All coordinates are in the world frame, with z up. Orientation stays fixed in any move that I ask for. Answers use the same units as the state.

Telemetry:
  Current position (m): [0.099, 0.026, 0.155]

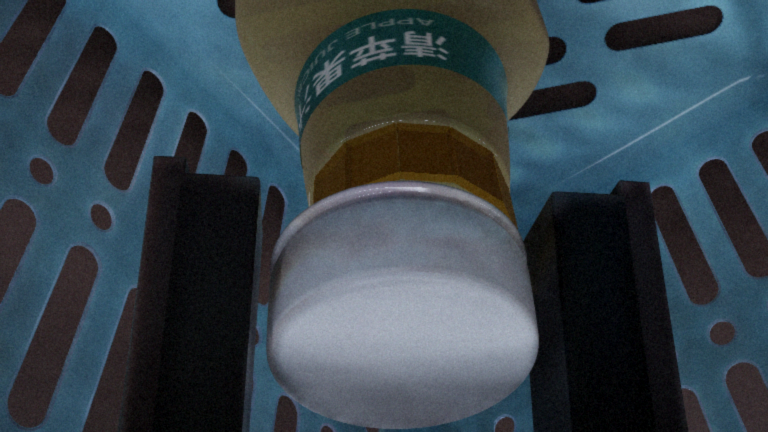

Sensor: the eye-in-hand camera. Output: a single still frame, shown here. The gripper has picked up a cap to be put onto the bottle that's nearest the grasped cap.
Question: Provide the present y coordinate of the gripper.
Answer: 0.026 m
